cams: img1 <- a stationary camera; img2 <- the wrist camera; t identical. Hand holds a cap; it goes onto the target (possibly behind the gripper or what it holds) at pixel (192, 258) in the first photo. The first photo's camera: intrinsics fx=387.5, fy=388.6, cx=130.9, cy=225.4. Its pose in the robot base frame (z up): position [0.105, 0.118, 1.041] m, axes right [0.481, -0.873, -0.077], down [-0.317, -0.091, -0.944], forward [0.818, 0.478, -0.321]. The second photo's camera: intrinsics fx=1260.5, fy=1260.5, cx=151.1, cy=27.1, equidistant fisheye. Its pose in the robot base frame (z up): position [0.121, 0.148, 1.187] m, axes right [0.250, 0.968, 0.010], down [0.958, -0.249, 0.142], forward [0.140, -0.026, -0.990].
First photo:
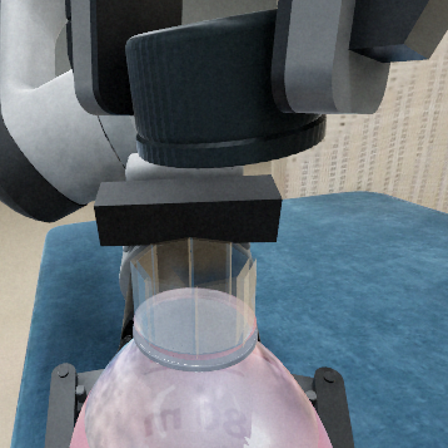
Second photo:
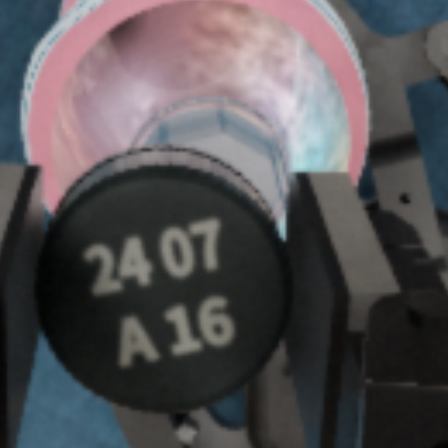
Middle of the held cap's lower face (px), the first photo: [226, 140]
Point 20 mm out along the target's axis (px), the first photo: [189, 162]
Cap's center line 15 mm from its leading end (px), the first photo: [221, 47]
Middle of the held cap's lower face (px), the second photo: [162, 262]
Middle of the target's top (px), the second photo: [213, 208]
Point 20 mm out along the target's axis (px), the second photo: [221, 251]
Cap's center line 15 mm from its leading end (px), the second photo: [163, 288]
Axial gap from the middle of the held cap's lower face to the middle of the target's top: 24 mm
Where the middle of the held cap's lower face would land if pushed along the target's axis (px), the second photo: [159, 209]
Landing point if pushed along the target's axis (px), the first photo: [226, 267]
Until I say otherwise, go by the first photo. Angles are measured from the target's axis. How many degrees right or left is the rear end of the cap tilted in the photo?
3° left.
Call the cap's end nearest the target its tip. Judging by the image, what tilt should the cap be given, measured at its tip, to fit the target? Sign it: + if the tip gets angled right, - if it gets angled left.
-3°
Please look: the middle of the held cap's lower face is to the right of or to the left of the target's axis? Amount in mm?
Right, 7 mm
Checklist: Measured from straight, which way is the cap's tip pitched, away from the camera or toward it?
The tip is pitched 6° away from the camera.
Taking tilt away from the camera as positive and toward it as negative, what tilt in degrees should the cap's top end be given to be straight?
+6°
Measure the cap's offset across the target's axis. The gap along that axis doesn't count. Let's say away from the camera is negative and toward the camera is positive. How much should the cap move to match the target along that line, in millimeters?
-4 mm
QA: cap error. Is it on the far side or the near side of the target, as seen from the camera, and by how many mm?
Near side, 4 mm
